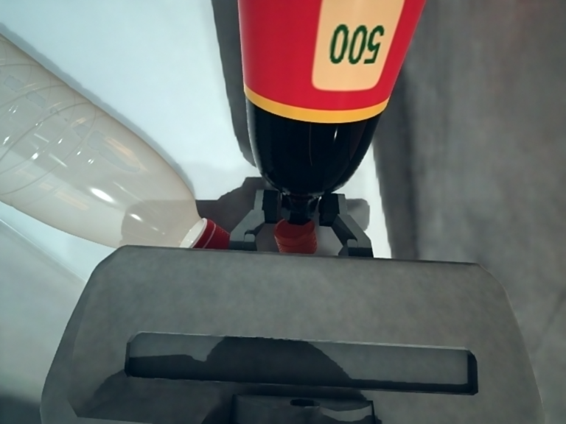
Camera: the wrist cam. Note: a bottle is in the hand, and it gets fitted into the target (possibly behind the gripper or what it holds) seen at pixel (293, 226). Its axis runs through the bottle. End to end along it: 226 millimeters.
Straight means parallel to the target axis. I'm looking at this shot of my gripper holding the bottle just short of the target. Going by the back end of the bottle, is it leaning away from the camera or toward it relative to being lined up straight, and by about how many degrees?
Toward the camera, 16°
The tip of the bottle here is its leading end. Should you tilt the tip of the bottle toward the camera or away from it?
toward
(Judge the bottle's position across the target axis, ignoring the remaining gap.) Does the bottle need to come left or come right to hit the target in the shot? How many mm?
Left, 5 mm
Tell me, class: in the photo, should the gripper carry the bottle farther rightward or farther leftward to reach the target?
It should carry it farther leftward.
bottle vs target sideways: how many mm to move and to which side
5 mm, left
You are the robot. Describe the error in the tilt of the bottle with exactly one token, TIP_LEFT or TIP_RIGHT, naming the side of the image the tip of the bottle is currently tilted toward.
TIP_LEFT
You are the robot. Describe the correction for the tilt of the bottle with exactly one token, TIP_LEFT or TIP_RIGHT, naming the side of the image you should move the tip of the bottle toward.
TIP_RIGHT
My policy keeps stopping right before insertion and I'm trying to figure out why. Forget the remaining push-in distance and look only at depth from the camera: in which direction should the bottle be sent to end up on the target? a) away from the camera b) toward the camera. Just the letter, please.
b
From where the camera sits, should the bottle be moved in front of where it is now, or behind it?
in front
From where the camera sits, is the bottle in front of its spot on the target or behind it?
behind
